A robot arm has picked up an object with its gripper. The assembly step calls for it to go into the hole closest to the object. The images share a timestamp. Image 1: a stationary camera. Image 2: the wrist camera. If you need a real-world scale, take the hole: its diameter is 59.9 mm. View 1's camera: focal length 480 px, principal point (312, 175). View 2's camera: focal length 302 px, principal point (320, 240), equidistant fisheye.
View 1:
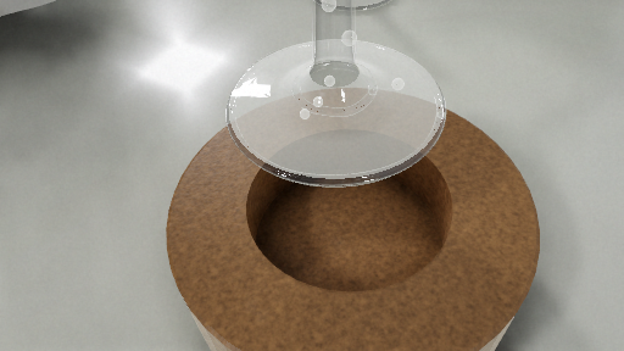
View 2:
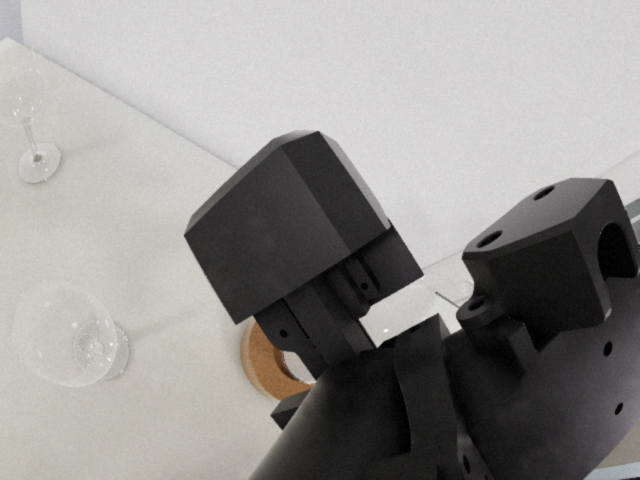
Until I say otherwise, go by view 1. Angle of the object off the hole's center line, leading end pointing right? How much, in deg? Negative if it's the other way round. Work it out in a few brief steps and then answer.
Leading end at (334, 107)
20 mm back along its center line: (333, 39)
If it were straight, that would be at (333, 39)
The difference has a component of 0.7 px right
At about 4.39 px/mm, that's 0.7 / 4.39 = 0.2 mm
Its back end leans asin(0.2 / 20) = 1° that way, so its leading end points left
=> -1
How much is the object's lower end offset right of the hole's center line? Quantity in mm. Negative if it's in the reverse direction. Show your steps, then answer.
Leading end at (334, 107), hole at (347, 199)
Gap along the axis ≈ 28.9 mm
Pushed straight in, it lands at (336, 180)
Its miss has a component of 11.5 px left
Scale that way ≈ 3.35 px/mm
Offset = 11.5 / 3.35 = 3.4 mm
=> -3.4
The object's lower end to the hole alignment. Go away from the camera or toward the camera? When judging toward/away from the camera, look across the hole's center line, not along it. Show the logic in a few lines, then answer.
View 1: leading end at (334, 107), hole at (347, 199)
View 2: leading end at (311, 352), hole at (303, 350)
Let g be the gap along the axis, d the offset away from view 1's camera, and s the offset to the right in view 1
s ≈ -3.4 mm
In view 1 it looks 23.7 mm out along the axis: 0.63 g + 0.78 d + 0.01 s = 23.7
In view 2 it looks 6.6 mm out along the axis: 0.46 g - 0.89 d + 0.07 s = 6.6
Solving: g = 28.8 mm, d = 7.2 mm
=> toward
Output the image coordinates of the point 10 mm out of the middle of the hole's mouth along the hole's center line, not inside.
(348, 176)
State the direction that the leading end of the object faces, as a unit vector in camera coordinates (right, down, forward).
[0.04, 0.67, 0.74]
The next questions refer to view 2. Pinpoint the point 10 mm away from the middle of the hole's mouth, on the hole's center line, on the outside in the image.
(307, 349)
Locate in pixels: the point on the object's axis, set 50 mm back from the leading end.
(344, 345)
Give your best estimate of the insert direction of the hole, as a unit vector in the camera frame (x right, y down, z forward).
[-0.50, 0.39, 0.77]
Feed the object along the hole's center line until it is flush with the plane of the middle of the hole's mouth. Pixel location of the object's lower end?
(296, 354)
